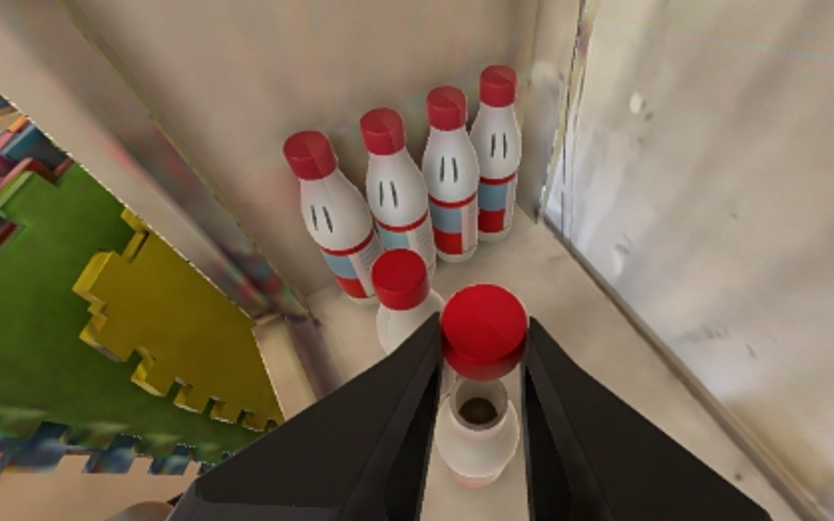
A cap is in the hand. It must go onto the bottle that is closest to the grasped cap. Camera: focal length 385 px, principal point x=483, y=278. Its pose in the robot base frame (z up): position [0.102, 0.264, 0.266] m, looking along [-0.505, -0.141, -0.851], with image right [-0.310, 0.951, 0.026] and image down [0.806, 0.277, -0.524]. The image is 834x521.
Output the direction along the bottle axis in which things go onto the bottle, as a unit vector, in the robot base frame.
[0.00, 0.00, -1.00]
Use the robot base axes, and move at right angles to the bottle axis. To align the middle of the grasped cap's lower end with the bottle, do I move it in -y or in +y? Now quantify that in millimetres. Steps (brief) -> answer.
Move right ≈ -0.2 mm, along [-0.25, 0.97, 0.00]
Move away from the camera ≈ -9.4 mm, along [-0.97, -0.25, 0.00]
y: -0.2 × 0.97 + -9.4 × -0.25 = 2.2 mm
Answer: +y, 2.2 mm
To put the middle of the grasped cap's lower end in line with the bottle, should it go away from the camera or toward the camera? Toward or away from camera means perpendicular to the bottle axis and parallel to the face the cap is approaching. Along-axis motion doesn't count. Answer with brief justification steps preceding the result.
Lower end at x=483, y=340, bottle at x=478, y=399
Gap along the axis ≈ 32.8 mm
Pushed straight on, it lands at x=481, y=374
Its miss has a component of 25.7 px away from the camera
Scale that way ≈ 2.73 px/mm
Offset = 25.7 / 2.73 = 9.4 mm
Answer: Toward
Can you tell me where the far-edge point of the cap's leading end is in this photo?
x=485, y=302
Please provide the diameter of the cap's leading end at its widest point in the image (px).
84 px
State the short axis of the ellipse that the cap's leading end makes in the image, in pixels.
78 px
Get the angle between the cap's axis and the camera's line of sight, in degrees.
22°
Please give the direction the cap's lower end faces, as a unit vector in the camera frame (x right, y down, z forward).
[-0.03, 0.51, 0.86]
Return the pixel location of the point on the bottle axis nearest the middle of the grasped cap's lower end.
x=480, y=370
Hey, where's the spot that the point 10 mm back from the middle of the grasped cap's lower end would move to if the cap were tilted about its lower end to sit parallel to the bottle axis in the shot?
x=484, y=326
